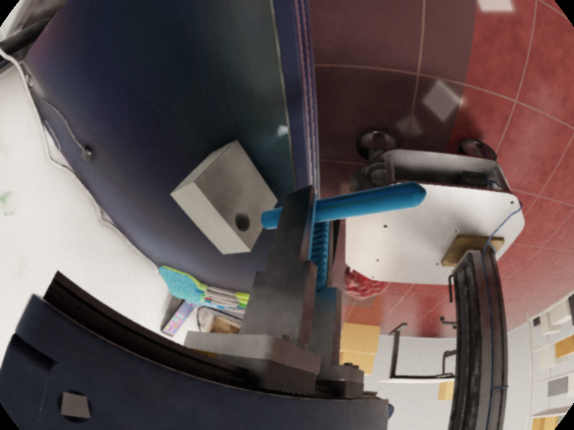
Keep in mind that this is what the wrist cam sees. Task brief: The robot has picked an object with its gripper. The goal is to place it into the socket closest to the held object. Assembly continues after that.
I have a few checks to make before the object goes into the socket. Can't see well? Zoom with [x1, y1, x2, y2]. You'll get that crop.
[200, 170, 300, 270]
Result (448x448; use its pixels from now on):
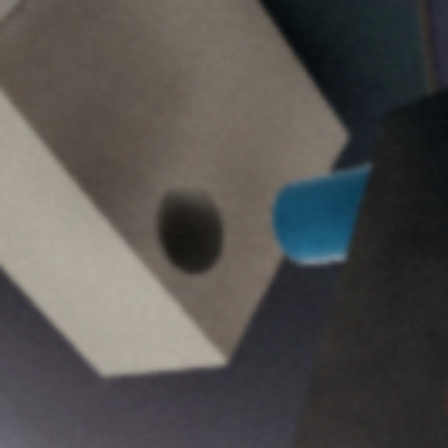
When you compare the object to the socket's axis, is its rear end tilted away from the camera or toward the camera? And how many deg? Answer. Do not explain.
4 deg toward
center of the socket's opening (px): (190, 228)
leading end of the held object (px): (300, 222)
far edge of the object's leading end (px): (327, 216)
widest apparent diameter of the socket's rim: 93 px
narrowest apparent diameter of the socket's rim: 65 px
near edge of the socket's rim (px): (157, 235)
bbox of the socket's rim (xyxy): [156, 182, 223, 274]
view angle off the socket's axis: 46 deg
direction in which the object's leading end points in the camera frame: [-0.78, 0.14, 0.61]
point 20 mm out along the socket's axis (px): (289, 206)
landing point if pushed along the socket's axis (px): (194, 244)
